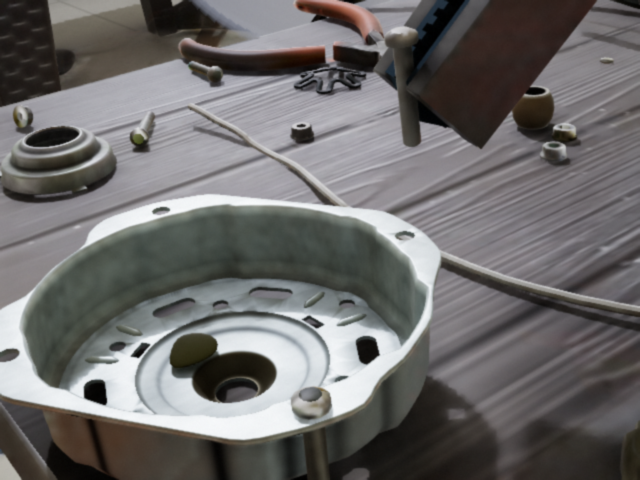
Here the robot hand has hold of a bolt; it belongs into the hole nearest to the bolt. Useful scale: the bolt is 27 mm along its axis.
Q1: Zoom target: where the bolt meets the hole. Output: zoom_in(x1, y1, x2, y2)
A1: zoom_in(220, 0, 560, 340)
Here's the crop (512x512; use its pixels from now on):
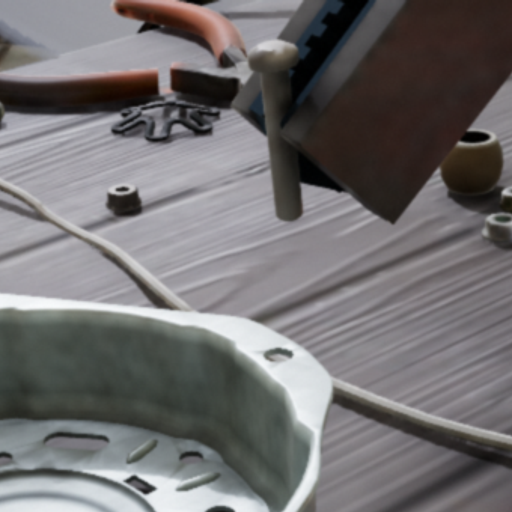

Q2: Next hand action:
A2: Tilt the bolt's upper end 4° right and 4° farther from the camera, pivoting on its lower end. Shift the bolt 2 mm left and 6 mm closer to the camera. Then guide it straight in.

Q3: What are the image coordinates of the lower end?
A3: x=289, y=217

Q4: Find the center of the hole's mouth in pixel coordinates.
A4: x=278, y=355

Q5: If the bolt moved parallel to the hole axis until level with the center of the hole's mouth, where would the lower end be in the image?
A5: x=293, y=337

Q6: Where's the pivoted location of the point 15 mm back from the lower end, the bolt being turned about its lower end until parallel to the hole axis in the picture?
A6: x=287, y=123

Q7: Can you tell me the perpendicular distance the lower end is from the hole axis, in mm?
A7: 6
